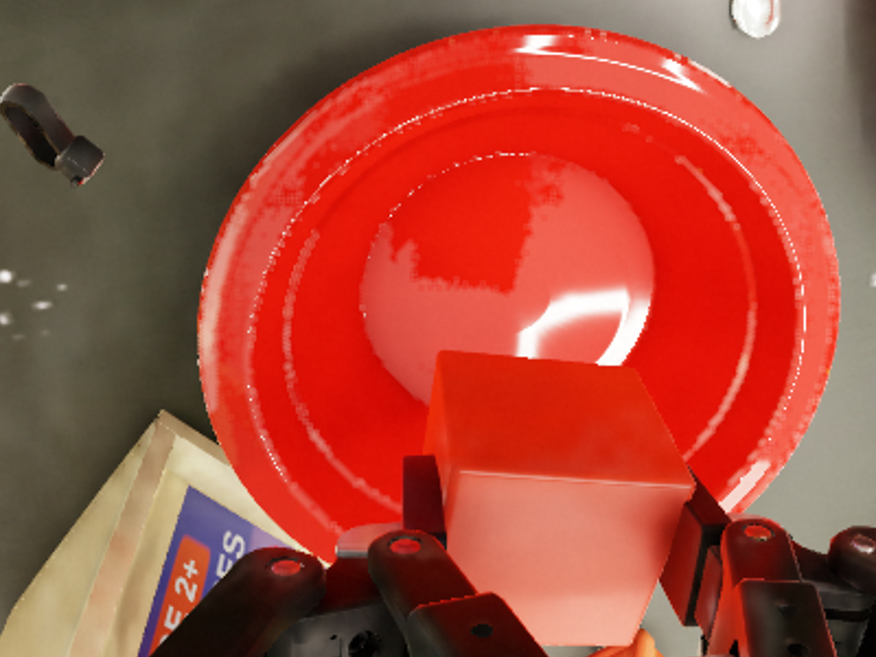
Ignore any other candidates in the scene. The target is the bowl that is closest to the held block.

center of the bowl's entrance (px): (538, 380)
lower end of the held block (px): (521, 439)
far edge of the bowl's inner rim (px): (588, 570)
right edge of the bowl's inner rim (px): (798, 301)
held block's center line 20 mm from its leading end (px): (534, 490)
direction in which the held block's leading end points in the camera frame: [0.01, -0.51, 0.86]
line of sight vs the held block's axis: 35 degrees
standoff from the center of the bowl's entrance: 20 mm
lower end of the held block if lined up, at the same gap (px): (552, 425)
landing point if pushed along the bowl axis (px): (510, 393)
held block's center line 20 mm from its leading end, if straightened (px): (535, 492)

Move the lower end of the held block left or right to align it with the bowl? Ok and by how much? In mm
right, 8 mm

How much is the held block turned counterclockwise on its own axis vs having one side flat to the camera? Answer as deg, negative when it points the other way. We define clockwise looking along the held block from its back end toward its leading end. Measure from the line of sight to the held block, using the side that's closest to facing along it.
-23

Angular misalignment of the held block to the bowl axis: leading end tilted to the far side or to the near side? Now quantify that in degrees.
far side, 2 degrees

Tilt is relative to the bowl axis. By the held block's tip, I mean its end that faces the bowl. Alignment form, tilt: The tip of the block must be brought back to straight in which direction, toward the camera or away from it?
The tip must be brought back 2° toward the camera.

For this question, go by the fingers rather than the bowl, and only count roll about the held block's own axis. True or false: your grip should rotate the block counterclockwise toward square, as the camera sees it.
True

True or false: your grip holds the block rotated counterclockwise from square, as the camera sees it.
False
